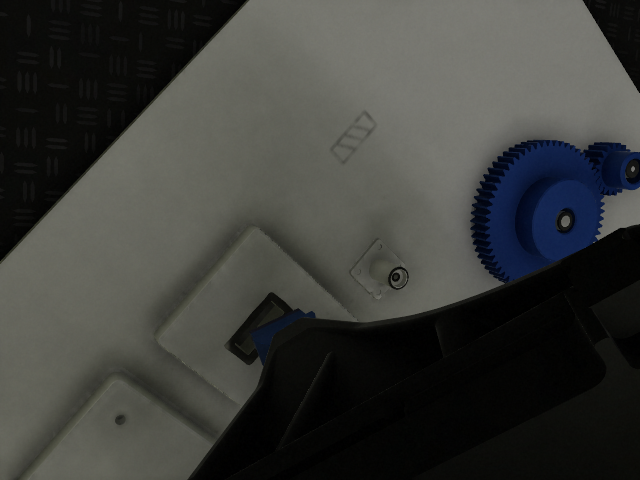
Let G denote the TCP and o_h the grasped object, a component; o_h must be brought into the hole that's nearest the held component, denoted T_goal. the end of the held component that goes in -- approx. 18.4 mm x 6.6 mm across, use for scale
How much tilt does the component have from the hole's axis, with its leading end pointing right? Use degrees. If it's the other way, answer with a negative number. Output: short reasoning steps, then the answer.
Leading end at (276, 328)
10 mm back along its center line: (287, 338)
If it were straight, that would be at (287, 337)
The difference has a component of 0.0 px left
At about 2.98 px/mm, that's 0.0 / 2.98 = 0.0 mm
Its back end leans asin(0.0 / 10) = 0° that way
Answer: 0

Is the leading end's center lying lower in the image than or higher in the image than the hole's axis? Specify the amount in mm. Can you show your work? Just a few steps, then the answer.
Leading end at (276, 328), hole at (260, 328)
Gap along the axis ≈ 9.4 mm
Pushed straight in, it lands at (267, 320)
Its miss has a component of 7.4 px toward the top of the picture
Scale that way ≈ 2.79 px/mm
Offset = 7.4 / 2.79 = 2.7 mm
Answer: higher, 2.7 mm

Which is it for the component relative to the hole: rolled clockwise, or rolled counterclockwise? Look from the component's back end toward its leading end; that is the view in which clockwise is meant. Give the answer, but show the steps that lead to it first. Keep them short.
Across its leading end, its midline runs from (251, 340) to (301, 316)
Matched to the hole, that would run from (258, 349) to (295, 306)
So it's rolled about 27° clockwise
Answer: clockwise

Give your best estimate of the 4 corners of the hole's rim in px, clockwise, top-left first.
(271, 300), (286, 313), (249, 356), (233, 344)

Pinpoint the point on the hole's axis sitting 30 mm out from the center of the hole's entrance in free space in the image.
(292, 357)

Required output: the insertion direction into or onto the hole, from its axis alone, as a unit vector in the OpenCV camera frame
[-0.41, -0.17, 0.90]

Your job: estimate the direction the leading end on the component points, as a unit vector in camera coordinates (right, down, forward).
[-0.40, -0.19, 0.89]
